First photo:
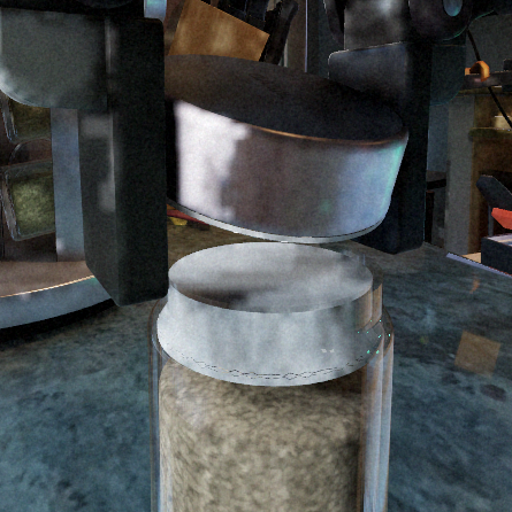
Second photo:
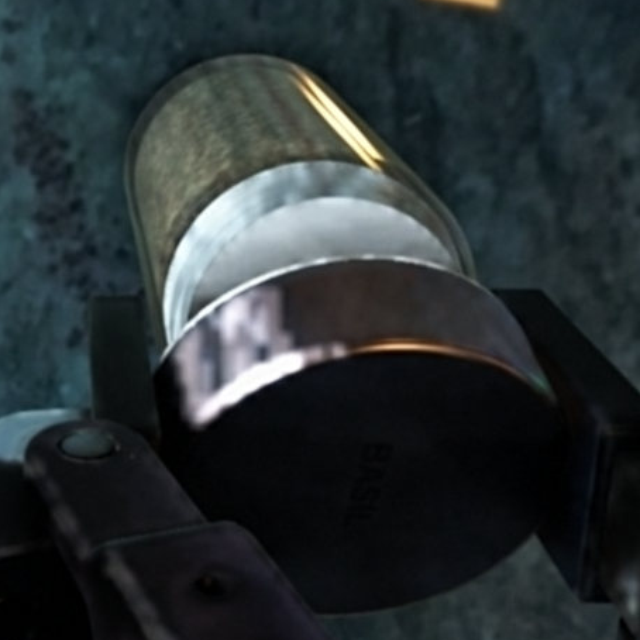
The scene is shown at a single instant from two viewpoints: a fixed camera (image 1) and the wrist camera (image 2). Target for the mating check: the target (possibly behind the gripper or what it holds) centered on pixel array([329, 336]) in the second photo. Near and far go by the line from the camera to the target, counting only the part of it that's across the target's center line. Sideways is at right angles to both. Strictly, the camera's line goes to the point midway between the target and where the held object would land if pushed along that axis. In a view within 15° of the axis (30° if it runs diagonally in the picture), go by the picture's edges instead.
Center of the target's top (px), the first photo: [269, 264]
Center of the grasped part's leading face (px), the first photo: [258, 171]
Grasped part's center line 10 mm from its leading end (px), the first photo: [270, 117]
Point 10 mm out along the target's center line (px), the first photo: [269, 210]
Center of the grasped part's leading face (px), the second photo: [334, 401]
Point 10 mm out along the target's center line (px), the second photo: [345, 368]
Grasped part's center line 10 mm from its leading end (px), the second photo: [353, 467]
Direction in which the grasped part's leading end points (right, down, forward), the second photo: [-0.03, -0.60, 0.80]
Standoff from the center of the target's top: 17.5 mm
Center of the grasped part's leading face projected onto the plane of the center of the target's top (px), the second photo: [307, 342]
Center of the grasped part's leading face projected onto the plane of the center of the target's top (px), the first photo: [258, 268]
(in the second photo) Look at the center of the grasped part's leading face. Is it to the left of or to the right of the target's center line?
Left
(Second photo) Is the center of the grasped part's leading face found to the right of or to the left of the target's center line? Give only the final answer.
Left
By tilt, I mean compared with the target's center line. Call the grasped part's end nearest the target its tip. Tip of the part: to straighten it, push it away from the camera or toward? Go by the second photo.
Away
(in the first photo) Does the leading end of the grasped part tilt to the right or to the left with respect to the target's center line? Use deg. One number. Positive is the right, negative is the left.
-13
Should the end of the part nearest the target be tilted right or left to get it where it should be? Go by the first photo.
right
